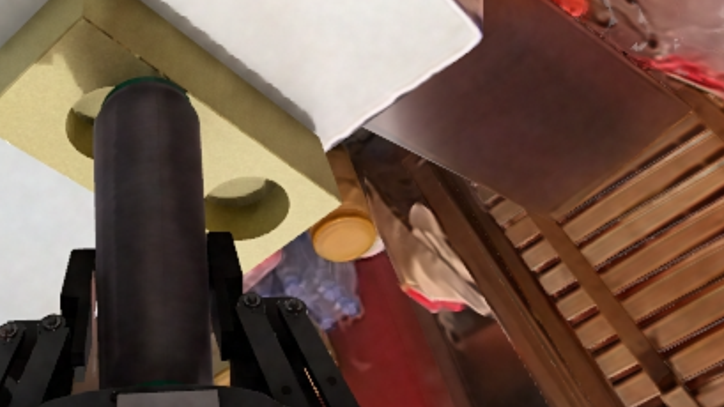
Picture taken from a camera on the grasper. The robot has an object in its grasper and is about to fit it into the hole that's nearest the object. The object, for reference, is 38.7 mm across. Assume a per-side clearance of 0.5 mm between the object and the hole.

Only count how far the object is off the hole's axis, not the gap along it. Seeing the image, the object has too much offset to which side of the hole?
The right

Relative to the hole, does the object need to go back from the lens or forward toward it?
Back from the lens, 12.0 mm.

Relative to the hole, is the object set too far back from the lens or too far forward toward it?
Too far forward toward the lens, 12.0 mm.

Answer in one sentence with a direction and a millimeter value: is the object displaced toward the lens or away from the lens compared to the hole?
It is displaced 12.0 mm toward the lens.
